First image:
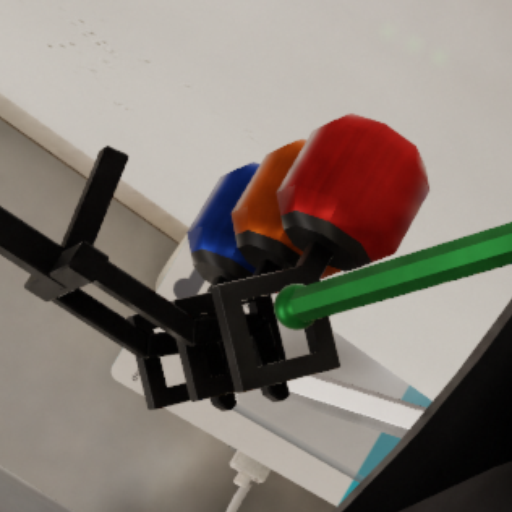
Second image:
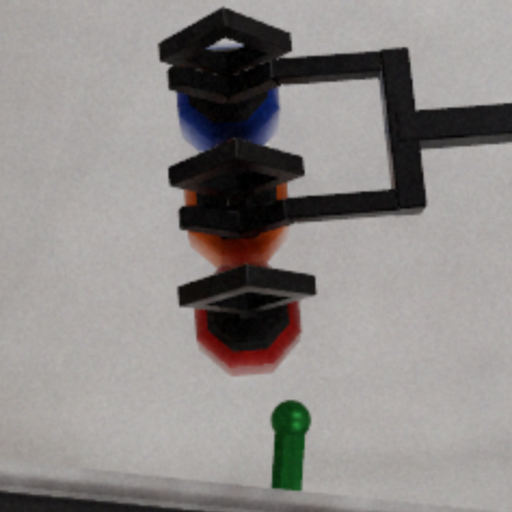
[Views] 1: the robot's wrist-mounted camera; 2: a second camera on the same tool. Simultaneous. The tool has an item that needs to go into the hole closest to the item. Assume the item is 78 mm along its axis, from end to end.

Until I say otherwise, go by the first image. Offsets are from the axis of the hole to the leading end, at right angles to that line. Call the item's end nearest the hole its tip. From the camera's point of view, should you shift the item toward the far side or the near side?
The far side
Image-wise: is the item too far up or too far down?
Too far up
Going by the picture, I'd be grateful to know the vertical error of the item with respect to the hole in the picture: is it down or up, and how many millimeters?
Up, 1.7 mm
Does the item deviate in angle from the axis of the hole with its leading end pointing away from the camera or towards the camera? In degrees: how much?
13° towards
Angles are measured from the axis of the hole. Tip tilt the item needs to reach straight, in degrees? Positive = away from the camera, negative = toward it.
+13°
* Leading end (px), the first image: [284, 310]
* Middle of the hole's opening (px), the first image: [233, 339]
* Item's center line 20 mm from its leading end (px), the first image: [387, 280]
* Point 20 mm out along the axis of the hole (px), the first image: [288, 324]
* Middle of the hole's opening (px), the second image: [237, 181]
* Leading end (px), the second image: [292, 400]
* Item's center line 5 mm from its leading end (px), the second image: [289, 437]
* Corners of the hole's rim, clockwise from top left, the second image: [194, 184], [237, 167], [280, 177], [237, 194]
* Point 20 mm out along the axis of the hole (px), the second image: [249, 320]
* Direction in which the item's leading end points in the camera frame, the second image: [0.07, -1.00, 0.00]
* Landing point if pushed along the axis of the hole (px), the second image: [270, 172]
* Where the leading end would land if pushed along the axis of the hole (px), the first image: [195, 336]
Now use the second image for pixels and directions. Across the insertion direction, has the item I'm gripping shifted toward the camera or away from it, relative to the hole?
It has shifted toward the camera.
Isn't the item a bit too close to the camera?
Yes
